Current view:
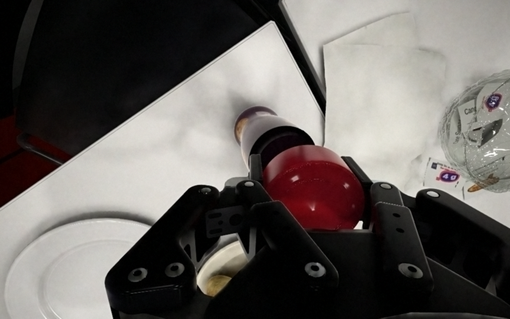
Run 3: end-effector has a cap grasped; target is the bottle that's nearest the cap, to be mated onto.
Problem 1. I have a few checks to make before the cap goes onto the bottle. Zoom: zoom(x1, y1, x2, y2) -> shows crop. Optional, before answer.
zoom(230, 70, 390, 230)
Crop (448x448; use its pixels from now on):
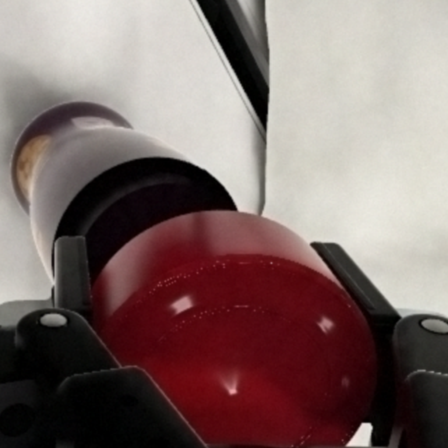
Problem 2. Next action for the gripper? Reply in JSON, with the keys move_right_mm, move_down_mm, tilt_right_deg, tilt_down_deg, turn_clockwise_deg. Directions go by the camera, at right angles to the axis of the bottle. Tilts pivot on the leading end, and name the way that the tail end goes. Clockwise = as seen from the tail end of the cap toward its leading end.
{"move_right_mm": 0.3, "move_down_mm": -0.2, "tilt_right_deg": 10, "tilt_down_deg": -4, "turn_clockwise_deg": 0}
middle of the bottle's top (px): [163, 270]
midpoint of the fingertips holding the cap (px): [191, 275]
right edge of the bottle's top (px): [249, 264]
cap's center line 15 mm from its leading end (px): [224, 370]
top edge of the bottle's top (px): [166, 181]
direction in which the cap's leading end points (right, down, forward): [-0.01, -0.40, 0.92]
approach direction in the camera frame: [-0.18, -0.32, 0.93]
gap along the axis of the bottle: 32.1 mm
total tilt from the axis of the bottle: 11°
